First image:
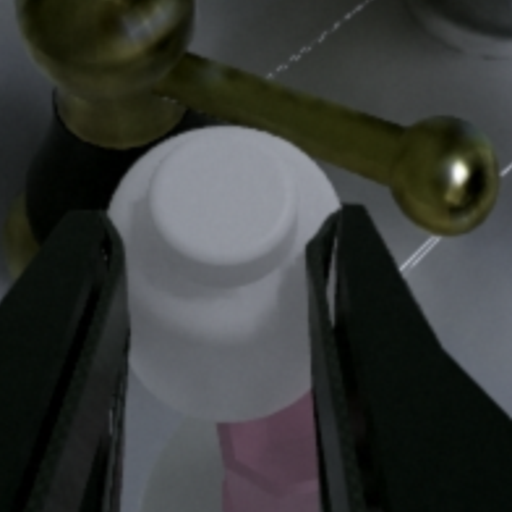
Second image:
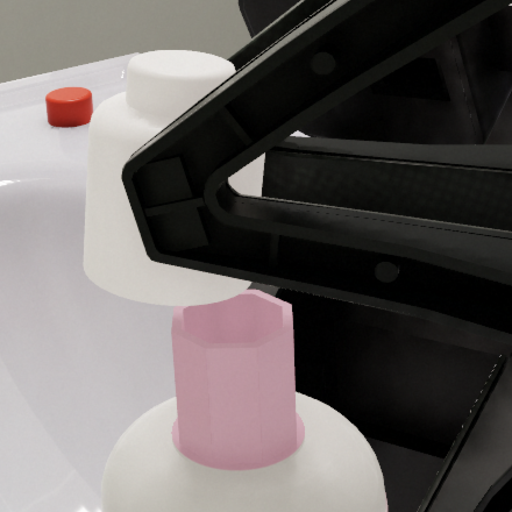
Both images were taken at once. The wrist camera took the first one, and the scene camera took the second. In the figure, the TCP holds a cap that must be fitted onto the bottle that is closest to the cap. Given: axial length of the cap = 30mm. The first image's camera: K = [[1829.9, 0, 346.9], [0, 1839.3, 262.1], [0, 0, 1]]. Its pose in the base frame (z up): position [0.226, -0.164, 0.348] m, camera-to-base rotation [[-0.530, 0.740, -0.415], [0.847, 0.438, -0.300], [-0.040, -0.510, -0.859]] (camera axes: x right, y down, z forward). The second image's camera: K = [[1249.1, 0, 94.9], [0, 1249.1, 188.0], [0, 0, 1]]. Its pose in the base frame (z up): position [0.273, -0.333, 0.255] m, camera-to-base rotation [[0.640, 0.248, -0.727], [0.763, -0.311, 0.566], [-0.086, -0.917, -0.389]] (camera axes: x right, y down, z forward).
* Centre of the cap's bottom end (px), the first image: (230,317)
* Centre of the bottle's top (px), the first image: (294,422)
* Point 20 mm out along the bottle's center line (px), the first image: (281,335)
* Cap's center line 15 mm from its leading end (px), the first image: (226,259)
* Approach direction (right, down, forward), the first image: [0.04, 0.51, 0.86]
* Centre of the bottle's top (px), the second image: (232,317)
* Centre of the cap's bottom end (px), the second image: (168,268)
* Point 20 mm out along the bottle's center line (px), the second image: (226,191)
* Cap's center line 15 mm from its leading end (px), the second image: (175,166)
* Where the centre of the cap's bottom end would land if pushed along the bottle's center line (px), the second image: (172,335)
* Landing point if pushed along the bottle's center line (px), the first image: (239,364)
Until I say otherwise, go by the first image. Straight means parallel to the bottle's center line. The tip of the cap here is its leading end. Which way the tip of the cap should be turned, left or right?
It should be turned to the right.
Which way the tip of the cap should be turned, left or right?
It should be turned to the right.
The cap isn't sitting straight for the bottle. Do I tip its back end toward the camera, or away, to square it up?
Away
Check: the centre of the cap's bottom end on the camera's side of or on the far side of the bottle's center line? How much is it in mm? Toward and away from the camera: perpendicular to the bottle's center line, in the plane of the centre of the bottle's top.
8.3 mm to the far side
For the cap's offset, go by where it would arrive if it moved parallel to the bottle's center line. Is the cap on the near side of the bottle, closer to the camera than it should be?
No
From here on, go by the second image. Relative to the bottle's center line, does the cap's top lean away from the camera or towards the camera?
Away
